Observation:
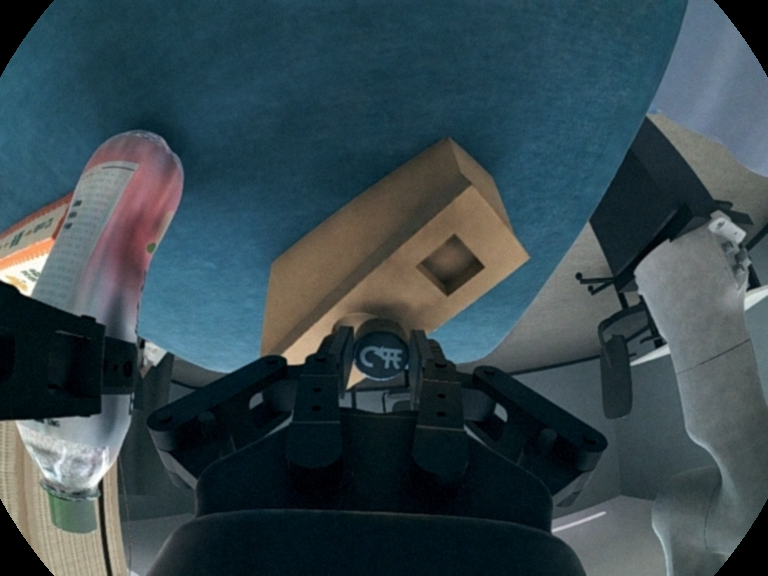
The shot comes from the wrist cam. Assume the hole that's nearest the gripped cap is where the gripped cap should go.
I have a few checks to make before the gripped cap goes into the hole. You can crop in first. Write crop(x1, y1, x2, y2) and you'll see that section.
crop(290, 240, 460, 410)
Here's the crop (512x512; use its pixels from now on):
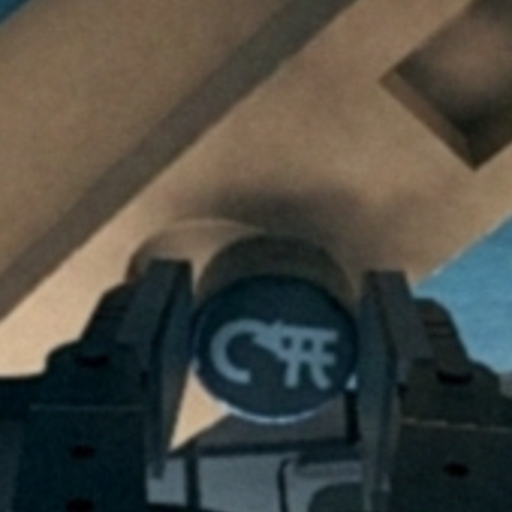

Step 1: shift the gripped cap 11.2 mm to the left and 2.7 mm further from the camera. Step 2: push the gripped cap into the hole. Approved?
Not yet. Tilt the gripped cap's back end 17 degrees further from the camera, pivoting on its leading end. Then make that move, and push it straight in.
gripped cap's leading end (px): (275, 304)
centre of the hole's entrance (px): (217, 292)
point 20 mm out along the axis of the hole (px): (208, 368)
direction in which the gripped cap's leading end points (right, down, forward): [0.01, -0.28, 0.96]
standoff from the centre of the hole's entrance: 5.1 mm
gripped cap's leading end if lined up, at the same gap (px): (215, 310)
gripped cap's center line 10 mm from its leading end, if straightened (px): (273, 342)
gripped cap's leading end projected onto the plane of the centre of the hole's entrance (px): (276, 286)
